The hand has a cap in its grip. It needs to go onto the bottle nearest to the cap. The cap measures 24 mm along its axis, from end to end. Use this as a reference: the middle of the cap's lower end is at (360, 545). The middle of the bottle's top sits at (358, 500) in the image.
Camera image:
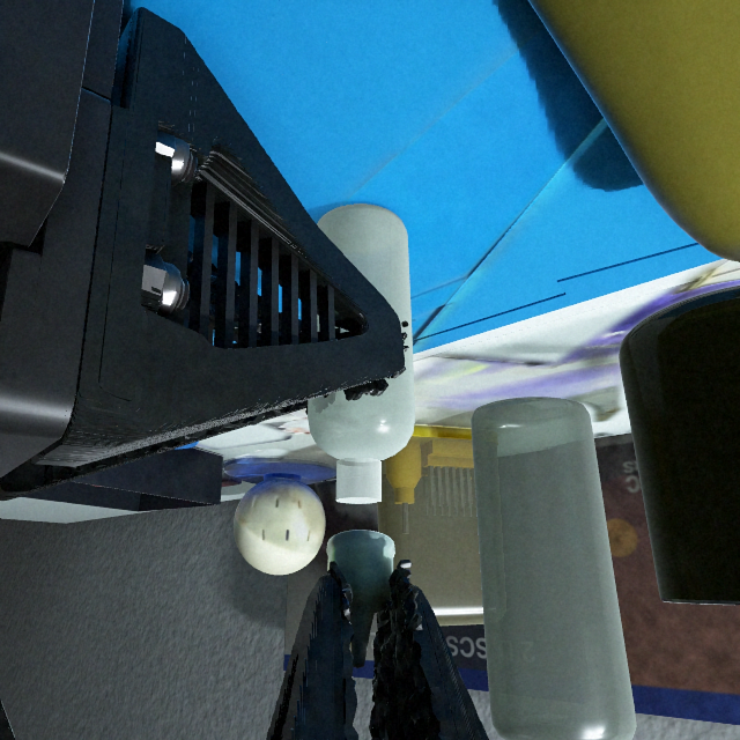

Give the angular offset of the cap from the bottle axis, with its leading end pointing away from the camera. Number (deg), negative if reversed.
+22
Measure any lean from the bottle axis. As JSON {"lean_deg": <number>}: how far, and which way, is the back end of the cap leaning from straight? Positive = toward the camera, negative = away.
{"lean_deg": 22}
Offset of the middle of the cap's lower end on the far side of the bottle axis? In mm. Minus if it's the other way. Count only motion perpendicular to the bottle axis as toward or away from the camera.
-7.1
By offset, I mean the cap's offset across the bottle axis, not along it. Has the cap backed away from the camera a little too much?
No
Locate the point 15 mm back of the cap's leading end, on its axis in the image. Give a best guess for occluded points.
(359, 617)
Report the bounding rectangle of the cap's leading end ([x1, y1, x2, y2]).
[326, 529, 395, 560]
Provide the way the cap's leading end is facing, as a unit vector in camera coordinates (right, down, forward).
[0.01, -0.73, 0.68]
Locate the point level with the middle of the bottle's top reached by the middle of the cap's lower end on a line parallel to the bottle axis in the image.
(360, 496)
